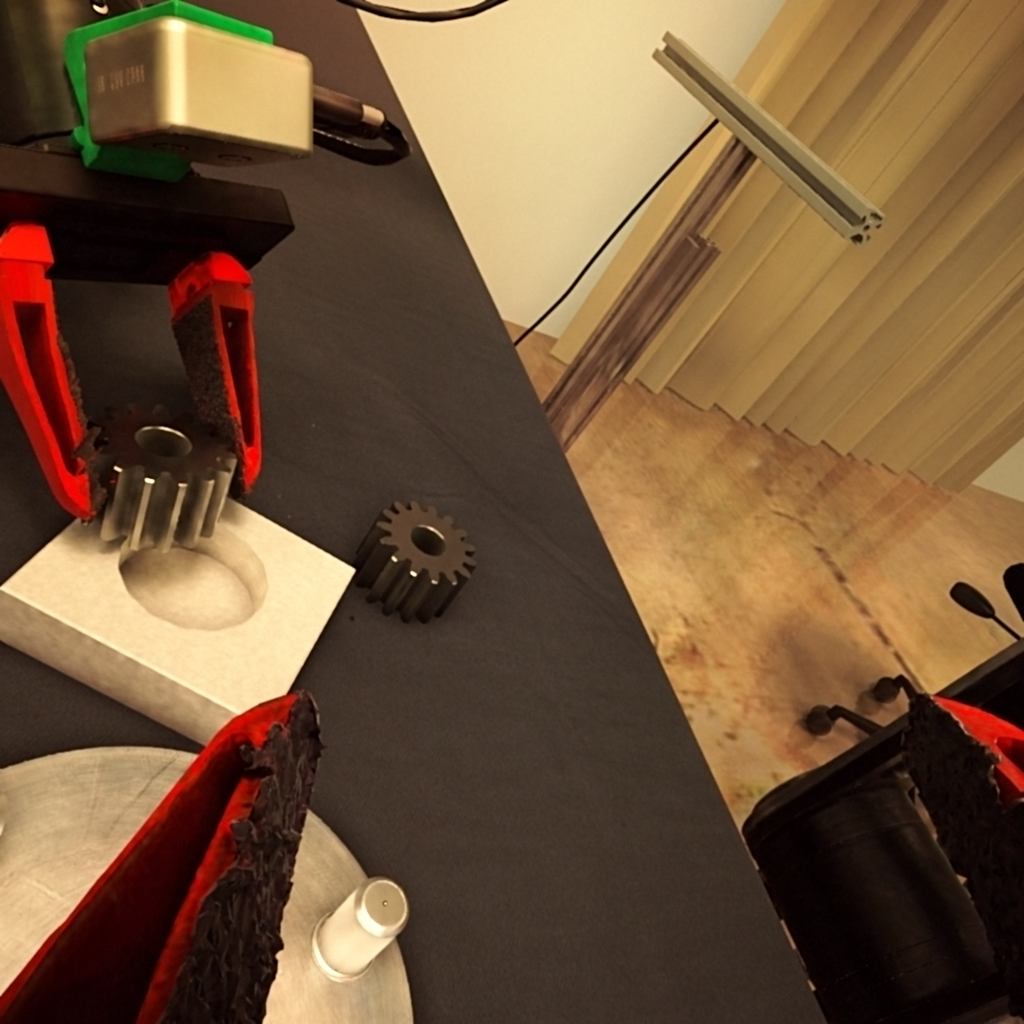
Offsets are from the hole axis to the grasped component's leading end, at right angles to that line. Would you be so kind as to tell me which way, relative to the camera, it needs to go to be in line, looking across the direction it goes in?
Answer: Toward the camera
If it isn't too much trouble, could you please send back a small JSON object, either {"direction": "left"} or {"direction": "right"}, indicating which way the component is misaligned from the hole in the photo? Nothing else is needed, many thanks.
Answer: {"direction": "left"}
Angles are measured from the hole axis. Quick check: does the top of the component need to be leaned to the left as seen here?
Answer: No.
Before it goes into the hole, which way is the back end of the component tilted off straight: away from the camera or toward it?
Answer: The back end is tilted 7° away from the camera.
